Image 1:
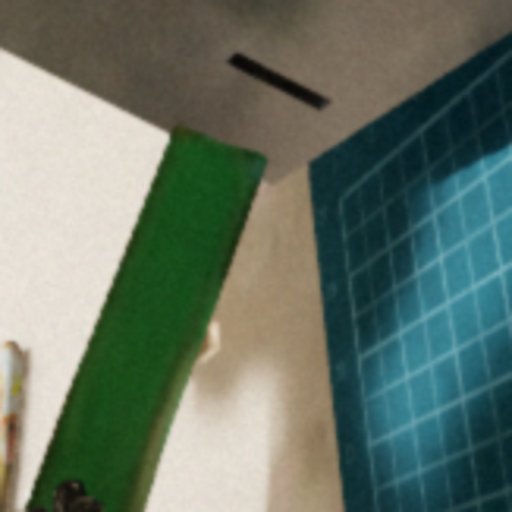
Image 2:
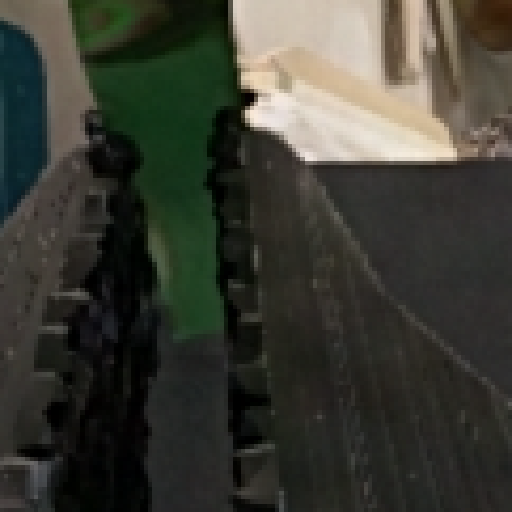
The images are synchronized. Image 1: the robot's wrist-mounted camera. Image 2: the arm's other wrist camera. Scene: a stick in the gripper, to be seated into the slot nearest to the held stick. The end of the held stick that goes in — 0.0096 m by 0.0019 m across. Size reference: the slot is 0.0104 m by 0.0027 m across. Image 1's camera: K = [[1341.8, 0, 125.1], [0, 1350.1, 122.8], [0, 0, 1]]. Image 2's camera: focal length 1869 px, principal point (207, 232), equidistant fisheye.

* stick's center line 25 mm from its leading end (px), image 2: (205, 247)
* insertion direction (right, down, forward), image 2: [0.05, 0.29, 0.96]
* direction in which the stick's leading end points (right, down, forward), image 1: [0.35, -0.85, 0.40]
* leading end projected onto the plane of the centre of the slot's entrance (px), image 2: (223, 339)
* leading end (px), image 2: (220, 323)
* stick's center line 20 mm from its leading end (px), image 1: (149, 336)
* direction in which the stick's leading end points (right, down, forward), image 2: [0.06, 0.30, 0.95]

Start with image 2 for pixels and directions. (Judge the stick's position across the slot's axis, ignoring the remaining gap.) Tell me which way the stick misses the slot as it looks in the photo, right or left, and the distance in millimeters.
Right, 2.5 millimeters

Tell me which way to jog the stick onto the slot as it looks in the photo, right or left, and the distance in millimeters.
Left, 2.5 millimeters

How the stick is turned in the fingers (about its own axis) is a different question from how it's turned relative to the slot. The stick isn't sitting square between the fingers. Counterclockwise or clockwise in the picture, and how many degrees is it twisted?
Counterclockwise, 9°

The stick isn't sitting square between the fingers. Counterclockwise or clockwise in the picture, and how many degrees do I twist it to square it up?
Clockwise, 9°
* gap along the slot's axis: 6.8 mm
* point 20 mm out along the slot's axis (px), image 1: (211, 271)
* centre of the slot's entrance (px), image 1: (278, 81)

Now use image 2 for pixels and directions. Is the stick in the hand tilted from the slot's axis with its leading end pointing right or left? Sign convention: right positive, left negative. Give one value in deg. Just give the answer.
0
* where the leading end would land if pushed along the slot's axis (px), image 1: (243, 80)
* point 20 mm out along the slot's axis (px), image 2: (184, 319)

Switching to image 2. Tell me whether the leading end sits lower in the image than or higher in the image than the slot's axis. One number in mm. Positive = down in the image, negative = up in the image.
-2.9

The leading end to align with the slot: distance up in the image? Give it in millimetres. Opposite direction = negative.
-2.9

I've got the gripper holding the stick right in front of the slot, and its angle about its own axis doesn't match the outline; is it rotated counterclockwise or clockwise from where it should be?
It's rotated 11° counterclockwise from where it should be.
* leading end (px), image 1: (221, 140)
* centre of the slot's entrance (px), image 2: (198, 368)

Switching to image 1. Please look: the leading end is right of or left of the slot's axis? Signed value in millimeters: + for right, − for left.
-3.2

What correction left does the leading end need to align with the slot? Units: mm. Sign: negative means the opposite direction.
-3.2
